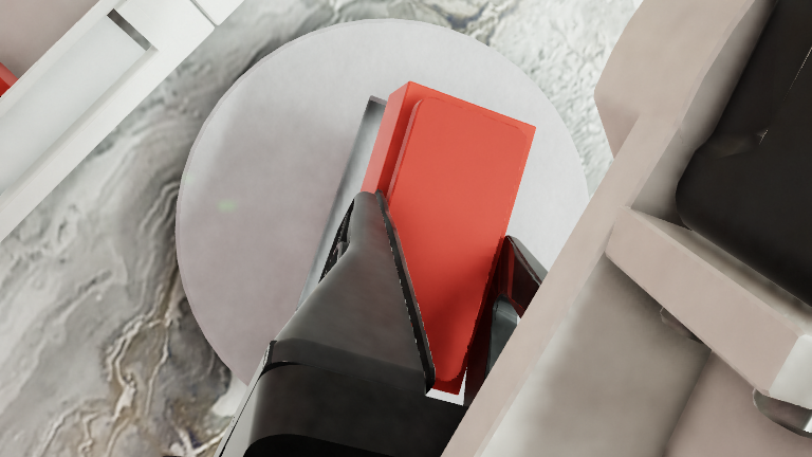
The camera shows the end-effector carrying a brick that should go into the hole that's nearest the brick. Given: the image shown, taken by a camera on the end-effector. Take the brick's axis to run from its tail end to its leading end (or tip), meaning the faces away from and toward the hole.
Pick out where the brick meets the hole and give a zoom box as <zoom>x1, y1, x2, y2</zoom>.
<zoom>210, 0, 650, 440</zoom>
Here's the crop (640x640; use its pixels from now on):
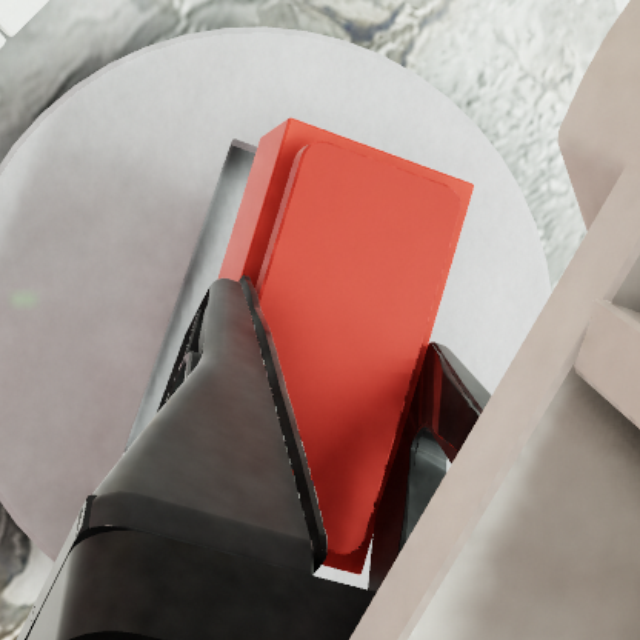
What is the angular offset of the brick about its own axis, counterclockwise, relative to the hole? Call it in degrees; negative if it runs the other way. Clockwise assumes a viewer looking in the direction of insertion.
1
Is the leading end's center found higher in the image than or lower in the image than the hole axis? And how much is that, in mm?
higher, 1.4 mm
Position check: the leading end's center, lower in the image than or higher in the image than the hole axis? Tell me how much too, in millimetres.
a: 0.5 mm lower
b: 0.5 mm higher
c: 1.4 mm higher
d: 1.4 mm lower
c
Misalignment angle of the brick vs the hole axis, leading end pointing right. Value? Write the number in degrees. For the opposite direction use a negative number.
-6
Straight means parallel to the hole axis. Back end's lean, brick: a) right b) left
a
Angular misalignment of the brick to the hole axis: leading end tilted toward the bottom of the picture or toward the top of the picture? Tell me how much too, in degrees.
down, 5°
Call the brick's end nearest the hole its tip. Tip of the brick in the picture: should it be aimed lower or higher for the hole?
higher
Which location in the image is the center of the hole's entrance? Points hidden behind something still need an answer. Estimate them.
(262, 337)
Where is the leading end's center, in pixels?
(294, 346)
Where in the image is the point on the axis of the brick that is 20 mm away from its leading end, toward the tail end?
(327, 348)
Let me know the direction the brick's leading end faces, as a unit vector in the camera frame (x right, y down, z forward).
[-0.24, -0.01, 0.97]
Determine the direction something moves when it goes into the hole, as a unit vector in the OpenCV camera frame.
[-0.14, -0.09, 0.99]
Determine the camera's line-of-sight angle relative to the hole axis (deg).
9°
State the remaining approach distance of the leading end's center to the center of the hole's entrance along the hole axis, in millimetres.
Unclear from nearly end-on: roughly 18 to 42 mm. A look from the side would settle it.
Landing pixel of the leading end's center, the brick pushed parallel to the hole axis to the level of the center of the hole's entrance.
(270, 329)
